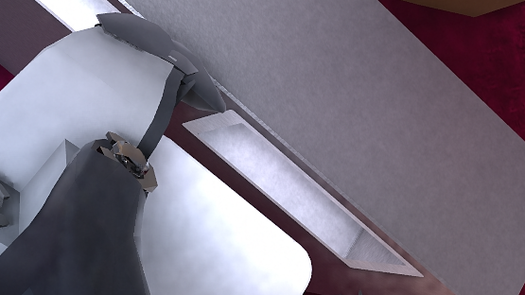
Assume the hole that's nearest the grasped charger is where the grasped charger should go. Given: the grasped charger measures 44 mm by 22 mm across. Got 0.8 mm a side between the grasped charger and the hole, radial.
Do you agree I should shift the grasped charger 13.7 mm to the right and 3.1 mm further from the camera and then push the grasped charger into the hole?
Not yet. Twist the grasped charger 3 degrees clockwise, as seen from its rear end. Then make that move, and push it straight in.

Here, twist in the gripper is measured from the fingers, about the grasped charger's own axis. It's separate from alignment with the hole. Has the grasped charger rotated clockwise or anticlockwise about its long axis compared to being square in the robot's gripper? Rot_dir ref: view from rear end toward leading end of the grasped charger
anticlockwise

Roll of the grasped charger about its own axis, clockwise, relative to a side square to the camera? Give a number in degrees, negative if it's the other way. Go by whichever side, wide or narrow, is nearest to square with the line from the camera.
+15
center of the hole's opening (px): [297, 197]
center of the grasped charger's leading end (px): [217, 196]
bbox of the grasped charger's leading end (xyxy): [127, 126, 316, 256]
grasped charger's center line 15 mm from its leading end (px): [175, 257]
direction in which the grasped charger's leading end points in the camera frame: [0.56, -0.75, 0.35]
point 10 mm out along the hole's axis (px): [272, 236]
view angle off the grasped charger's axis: 74 degrees
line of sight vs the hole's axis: 72 degrees
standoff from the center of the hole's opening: 10.5 mm
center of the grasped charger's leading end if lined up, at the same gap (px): [271, 238]
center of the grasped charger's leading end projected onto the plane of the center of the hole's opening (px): [245, 156]
